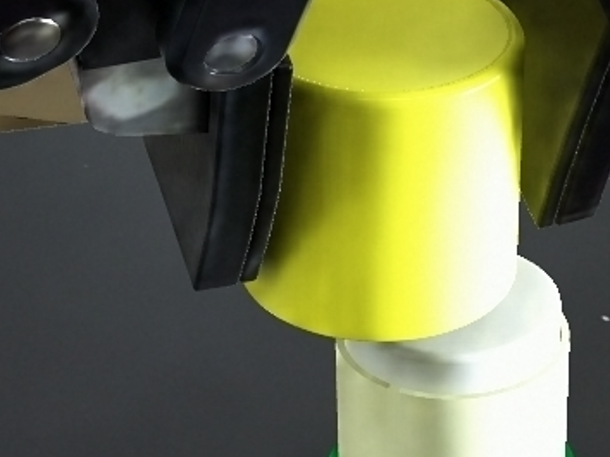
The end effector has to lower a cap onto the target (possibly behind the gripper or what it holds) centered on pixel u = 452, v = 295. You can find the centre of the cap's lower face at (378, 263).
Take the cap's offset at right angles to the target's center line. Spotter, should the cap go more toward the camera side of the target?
No

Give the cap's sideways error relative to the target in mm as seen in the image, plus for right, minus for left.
-8 mm

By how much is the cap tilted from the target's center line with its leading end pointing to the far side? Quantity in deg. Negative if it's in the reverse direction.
1

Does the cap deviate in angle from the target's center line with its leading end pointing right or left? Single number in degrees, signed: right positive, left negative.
-1
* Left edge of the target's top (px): (342, 296)
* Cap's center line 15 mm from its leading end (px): (379, 145)
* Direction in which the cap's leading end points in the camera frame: [-0.05, 0.83, 0.56]
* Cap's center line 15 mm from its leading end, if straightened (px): (376, 144)
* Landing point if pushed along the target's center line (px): (379, 325)
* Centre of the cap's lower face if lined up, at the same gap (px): (453, 235)
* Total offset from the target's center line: 10 mm
